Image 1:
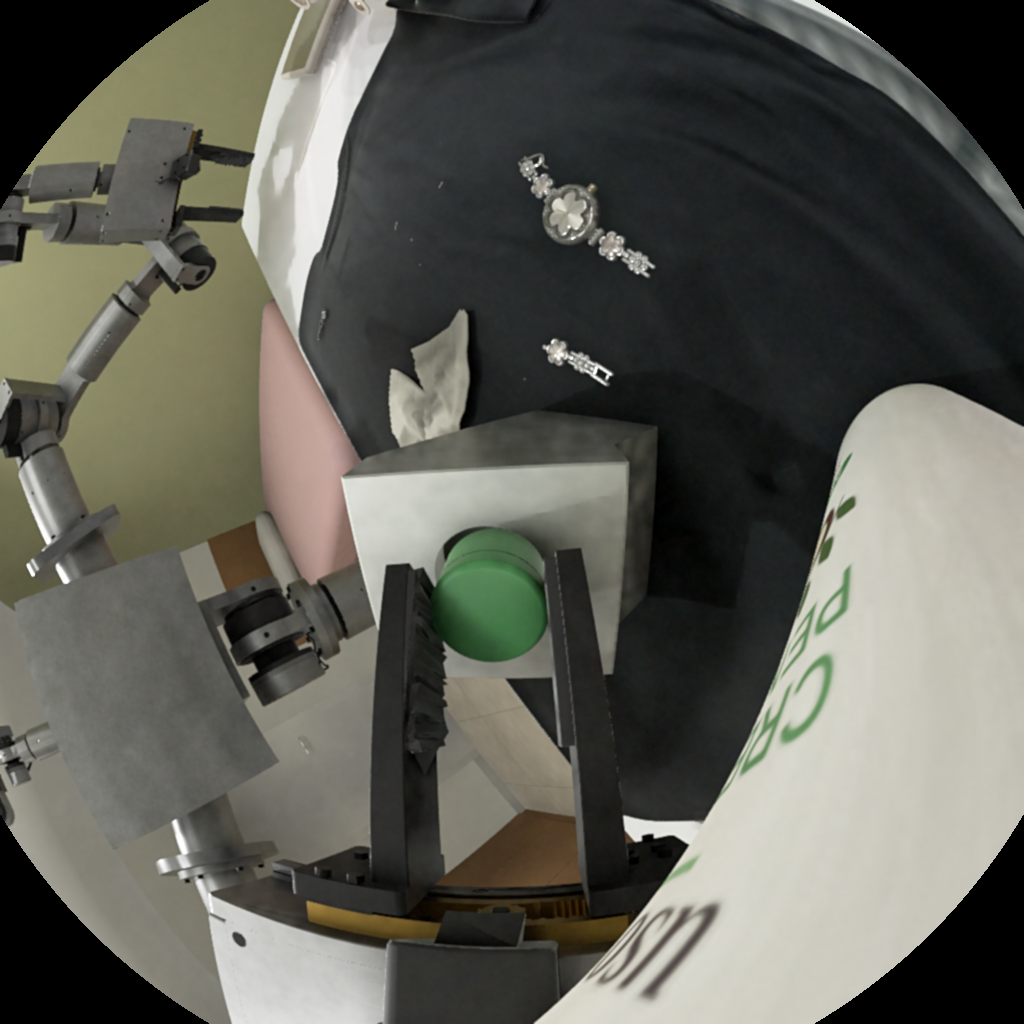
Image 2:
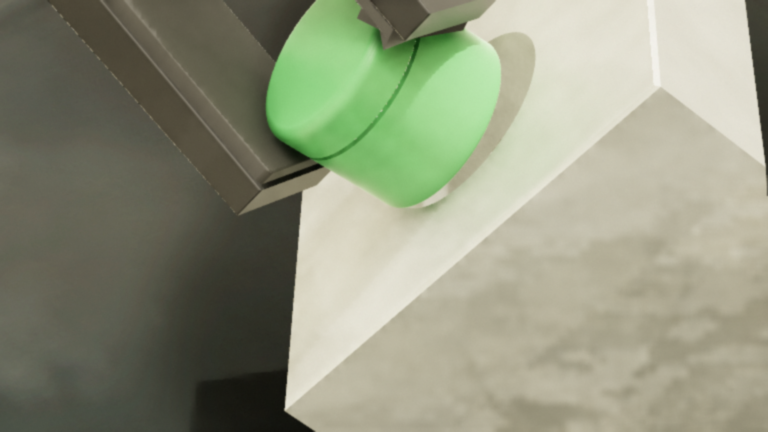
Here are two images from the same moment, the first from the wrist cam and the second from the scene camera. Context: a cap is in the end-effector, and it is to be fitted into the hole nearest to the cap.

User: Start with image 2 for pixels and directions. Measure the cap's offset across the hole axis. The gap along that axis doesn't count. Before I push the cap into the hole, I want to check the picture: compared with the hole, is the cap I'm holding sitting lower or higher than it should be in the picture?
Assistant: lower
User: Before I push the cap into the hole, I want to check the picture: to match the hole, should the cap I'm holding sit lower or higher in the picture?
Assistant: higher
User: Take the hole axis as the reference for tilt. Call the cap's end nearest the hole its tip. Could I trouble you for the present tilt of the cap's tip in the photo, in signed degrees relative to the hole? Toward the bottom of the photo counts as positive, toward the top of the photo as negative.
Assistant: -4°
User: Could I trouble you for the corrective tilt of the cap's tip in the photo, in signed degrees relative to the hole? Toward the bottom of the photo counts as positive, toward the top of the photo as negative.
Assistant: +4°
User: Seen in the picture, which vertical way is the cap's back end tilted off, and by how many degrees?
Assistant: Down, 4°
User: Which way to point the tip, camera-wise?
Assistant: Toward the camera.
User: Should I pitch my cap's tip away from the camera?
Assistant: No.
